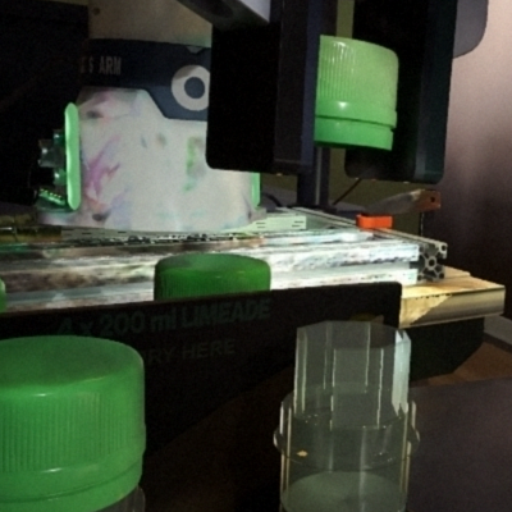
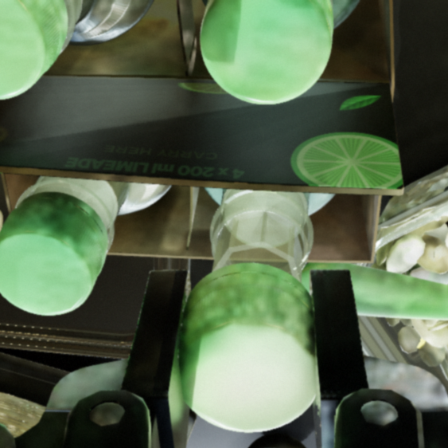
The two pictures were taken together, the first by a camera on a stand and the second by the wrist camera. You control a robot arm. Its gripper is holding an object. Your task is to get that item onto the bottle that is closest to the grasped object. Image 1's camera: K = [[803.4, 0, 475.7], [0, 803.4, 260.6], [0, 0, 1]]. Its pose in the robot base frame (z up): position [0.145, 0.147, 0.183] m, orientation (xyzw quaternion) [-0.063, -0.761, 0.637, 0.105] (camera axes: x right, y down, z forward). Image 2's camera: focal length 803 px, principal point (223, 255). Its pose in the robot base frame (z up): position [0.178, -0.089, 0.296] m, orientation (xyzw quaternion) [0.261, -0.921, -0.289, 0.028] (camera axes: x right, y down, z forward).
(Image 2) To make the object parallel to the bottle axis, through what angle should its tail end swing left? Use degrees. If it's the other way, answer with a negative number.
3.0
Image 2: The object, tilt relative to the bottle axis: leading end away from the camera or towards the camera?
Away
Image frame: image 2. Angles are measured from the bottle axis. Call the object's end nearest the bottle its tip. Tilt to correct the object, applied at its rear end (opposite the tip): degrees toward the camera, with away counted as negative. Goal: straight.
-3.5°
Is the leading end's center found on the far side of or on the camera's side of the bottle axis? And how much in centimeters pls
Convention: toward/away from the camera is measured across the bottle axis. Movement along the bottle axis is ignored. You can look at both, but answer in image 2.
Camera's side, 1.3 cm
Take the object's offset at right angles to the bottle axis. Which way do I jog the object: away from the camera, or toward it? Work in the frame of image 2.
away
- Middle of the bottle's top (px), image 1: (353, 334)
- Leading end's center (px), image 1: (323, 144)
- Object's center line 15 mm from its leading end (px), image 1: (328, 61)
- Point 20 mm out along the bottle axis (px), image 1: (359, 223)
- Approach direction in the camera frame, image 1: [-0.08, 0.98, 0.17]
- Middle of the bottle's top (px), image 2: (256, 278)
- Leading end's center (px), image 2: (249, 319)
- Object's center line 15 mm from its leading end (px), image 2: (248, 369)
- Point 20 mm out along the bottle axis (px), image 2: (250, 333)
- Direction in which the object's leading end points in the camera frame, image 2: [0.04, -0.50, 0.86]
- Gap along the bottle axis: 3.3 cm
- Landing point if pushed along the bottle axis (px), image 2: (260, 229)
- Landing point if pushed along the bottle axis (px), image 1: (315, 317)
